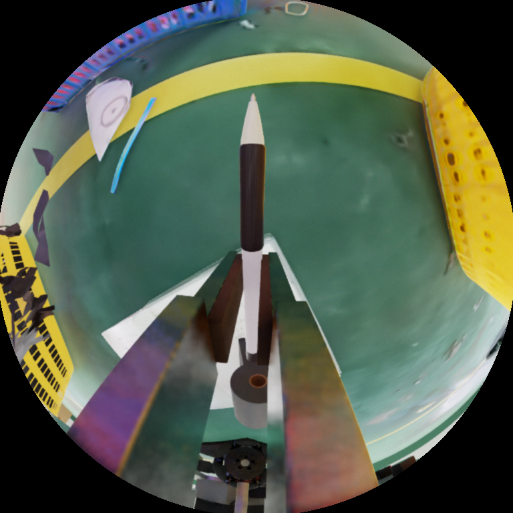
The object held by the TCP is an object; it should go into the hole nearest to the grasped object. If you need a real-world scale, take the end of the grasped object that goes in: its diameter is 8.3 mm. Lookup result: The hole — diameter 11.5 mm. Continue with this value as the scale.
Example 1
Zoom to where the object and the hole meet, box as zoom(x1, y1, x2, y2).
zoom(210, 290, 320, 400)
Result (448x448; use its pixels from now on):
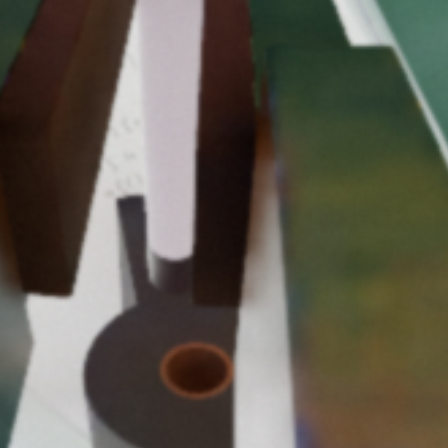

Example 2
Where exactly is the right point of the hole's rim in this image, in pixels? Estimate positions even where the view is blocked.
(228, 370)

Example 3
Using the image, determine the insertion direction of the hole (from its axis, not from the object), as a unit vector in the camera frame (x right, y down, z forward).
[-0.02, 0.97, 0.25]

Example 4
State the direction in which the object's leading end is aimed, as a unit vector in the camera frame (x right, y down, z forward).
[-0.01, 0.89, 0.46]

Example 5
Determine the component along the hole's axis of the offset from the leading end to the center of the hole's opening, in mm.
27.9

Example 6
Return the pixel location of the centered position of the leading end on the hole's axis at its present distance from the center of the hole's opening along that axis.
(201, 275)

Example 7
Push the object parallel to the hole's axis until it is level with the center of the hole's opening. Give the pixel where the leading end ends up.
(173, 370)

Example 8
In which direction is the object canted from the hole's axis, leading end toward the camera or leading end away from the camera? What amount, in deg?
13° away

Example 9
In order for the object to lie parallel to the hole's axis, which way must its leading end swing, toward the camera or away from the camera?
toward
